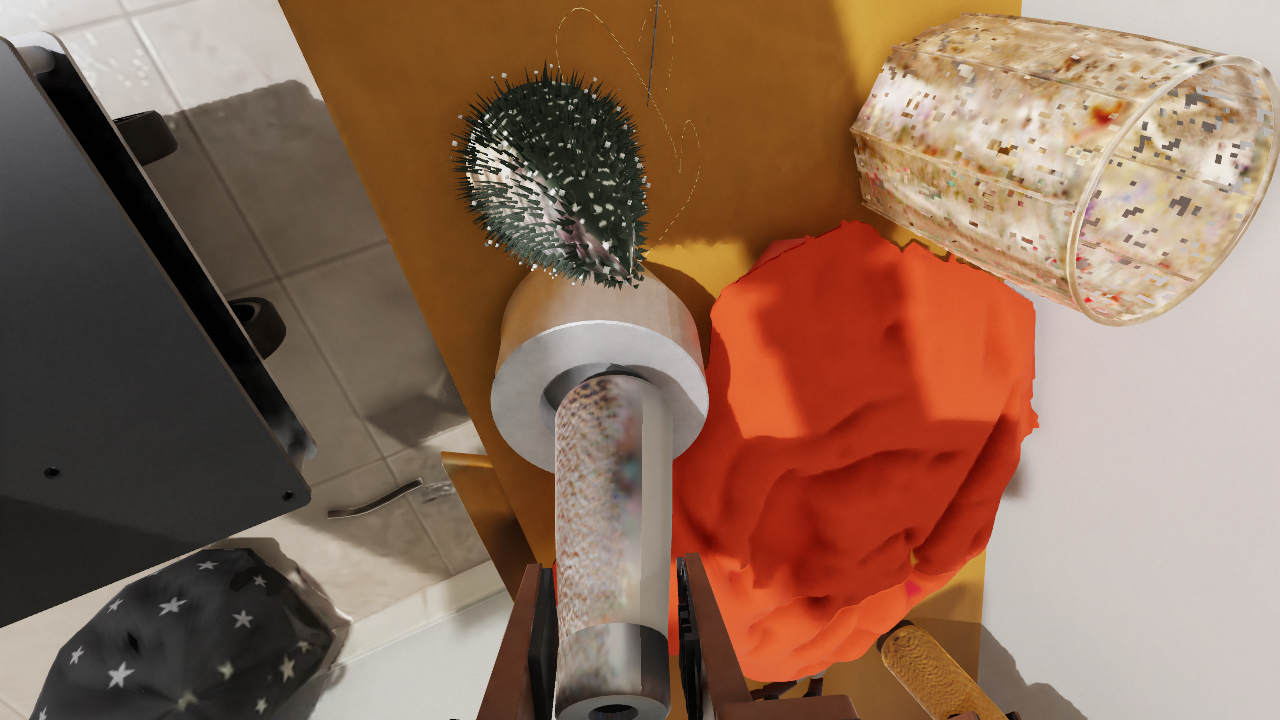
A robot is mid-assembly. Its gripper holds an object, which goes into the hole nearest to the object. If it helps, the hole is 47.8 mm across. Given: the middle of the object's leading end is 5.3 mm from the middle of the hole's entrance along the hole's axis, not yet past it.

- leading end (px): (614, 400)
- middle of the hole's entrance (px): (600, 409)
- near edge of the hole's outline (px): (600, 362)
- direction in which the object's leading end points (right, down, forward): [-0.03, -0.68, 0.73]
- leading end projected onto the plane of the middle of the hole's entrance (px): (614, 390)
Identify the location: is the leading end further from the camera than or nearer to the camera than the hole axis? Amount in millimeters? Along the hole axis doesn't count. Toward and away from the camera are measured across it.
10 mm nearer
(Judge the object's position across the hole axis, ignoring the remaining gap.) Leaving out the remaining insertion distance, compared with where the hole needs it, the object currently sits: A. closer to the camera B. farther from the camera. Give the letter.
A
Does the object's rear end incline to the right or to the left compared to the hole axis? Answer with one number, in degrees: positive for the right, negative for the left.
0
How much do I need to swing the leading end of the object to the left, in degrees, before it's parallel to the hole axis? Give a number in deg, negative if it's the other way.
0
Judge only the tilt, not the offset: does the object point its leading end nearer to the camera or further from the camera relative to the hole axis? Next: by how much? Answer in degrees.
4° nearer
